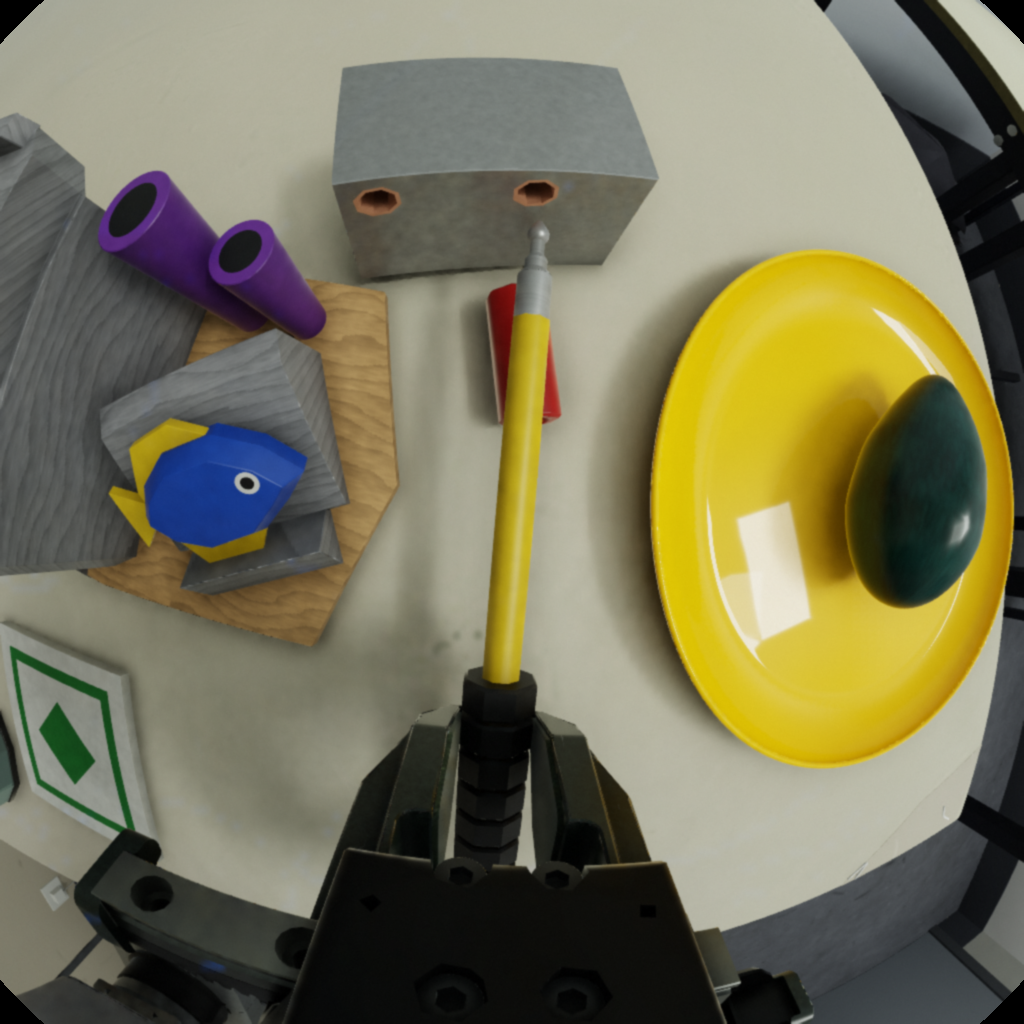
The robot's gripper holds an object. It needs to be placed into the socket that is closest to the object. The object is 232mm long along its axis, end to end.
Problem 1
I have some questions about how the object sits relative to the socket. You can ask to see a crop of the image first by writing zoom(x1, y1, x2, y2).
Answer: zoom(470, 150, 630, 310)
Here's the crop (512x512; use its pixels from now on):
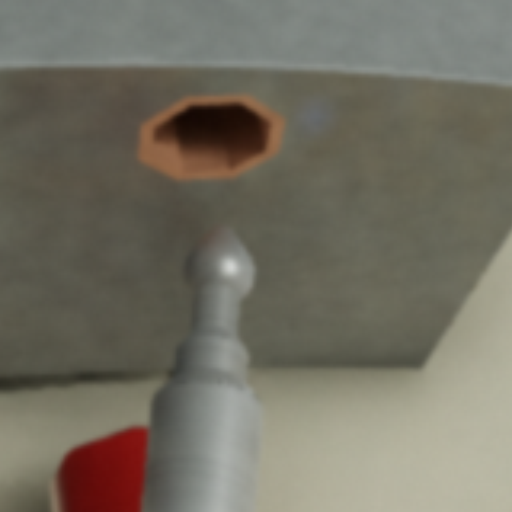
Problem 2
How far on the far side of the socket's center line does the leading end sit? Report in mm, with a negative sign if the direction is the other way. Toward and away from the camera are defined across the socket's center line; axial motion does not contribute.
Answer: 2
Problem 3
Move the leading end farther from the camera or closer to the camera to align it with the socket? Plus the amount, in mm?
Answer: 2 mm closer
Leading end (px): (222, 229)
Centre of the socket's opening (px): (211, 138)
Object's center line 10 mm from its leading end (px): (214, 326)
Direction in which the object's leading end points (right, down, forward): [0.09, -1.00, -0.02]
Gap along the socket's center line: 8 mm
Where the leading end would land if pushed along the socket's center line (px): (208, 155)
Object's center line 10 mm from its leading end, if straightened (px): (239, 325)
